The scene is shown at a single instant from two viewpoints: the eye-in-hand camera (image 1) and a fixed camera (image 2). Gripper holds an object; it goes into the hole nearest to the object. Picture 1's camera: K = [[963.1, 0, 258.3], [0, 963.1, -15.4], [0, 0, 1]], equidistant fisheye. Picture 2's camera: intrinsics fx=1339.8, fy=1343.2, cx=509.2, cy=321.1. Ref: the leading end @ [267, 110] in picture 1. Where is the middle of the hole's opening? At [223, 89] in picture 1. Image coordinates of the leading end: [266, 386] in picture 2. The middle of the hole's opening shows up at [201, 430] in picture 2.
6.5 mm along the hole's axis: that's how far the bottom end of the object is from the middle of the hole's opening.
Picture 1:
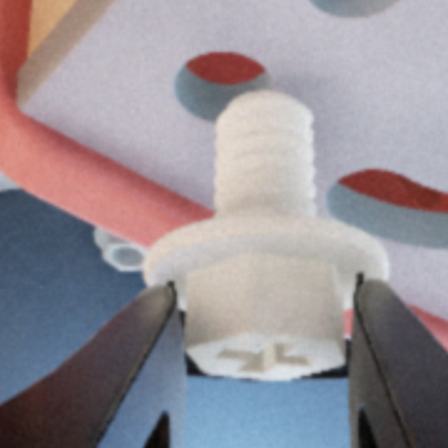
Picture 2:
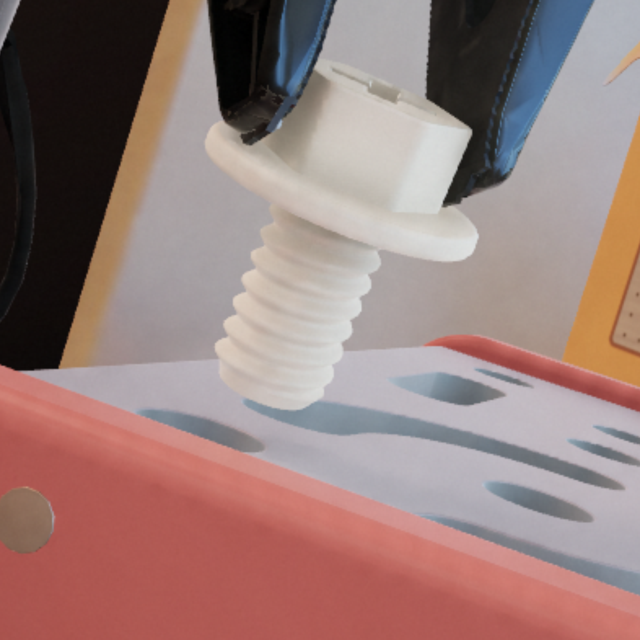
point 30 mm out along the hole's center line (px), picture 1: [216, 245]
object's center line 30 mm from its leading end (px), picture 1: [269, 299]
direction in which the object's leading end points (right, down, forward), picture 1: [-0.01, -0.77, 0.64]
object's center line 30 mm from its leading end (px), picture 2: [359, 158]
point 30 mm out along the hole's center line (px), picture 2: [276, 184]
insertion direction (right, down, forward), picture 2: [-0.31, 0.95, 0.06]
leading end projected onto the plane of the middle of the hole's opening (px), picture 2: [250, 437]
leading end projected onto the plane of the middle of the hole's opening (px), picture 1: [267, 80]

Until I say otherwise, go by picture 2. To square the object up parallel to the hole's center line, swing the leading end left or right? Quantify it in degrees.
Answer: right, 4.3°

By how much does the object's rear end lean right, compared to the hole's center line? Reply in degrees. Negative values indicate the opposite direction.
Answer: 4.3

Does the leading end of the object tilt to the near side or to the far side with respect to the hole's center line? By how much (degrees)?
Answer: far side, 11.3°

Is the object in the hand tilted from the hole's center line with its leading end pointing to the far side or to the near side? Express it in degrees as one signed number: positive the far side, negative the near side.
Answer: 11.3

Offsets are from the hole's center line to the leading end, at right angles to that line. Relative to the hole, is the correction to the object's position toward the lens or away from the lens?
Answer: Toward the lens

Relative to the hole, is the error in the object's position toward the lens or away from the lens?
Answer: Away from the lens

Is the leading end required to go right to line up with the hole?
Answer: no

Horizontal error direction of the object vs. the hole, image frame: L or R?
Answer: R
